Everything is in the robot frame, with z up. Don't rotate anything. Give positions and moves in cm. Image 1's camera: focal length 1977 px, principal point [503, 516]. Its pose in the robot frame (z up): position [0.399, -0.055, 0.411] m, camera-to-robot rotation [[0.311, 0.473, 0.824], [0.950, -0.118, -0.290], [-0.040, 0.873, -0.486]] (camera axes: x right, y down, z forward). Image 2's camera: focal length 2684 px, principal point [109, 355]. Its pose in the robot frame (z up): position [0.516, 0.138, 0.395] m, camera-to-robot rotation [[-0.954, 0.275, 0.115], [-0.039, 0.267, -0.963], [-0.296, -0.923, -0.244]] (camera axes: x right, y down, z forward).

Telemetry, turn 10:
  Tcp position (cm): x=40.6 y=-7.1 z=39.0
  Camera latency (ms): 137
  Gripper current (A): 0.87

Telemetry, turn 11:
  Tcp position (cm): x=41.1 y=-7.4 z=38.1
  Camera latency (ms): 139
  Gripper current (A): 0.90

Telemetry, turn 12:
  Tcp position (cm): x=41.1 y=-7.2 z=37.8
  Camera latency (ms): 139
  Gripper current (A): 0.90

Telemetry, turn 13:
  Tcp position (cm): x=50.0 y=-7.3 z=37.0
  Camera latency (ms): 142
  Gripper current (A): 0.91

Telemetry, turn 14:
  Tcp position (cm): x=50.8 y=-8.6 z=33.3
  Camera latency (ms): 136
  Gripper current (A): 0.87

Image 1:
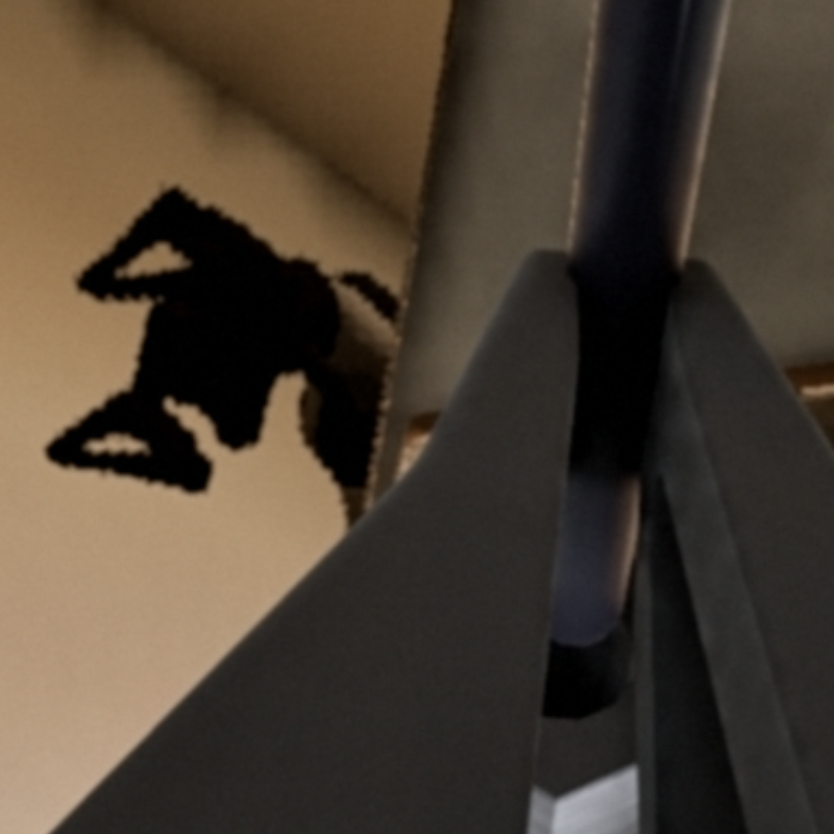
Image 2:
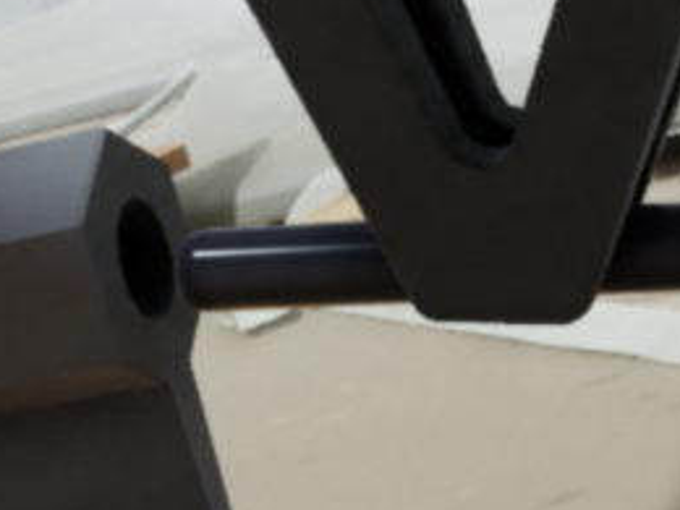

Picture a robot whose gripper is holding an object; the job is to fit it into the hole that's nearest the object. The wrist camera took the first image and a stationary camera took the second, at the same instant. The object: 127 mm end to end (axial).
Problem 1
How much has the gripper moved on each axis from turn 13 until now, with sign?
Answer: x=0.8 y=-1.3 z=-3.7
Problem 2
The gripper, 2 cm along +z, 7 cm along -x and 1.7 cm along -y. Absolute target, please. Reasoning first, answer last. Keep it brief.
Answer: Now at x=50.8 y=-8.6 z=33.3
Move by x=-7.0 y=-1.7 z=2.0
x: 50.8 - 7.0 = 43.8
y: -8.6 - 1.7 = -10.3
z: 33.3 + 2.0 = 35.3
Final answer: x=43.8 y=-10.3 z=35.3
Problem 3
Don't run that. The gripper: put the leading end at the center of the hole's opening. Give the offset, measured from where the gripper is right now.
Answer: x=0.3 y=-0.2 z=0.2
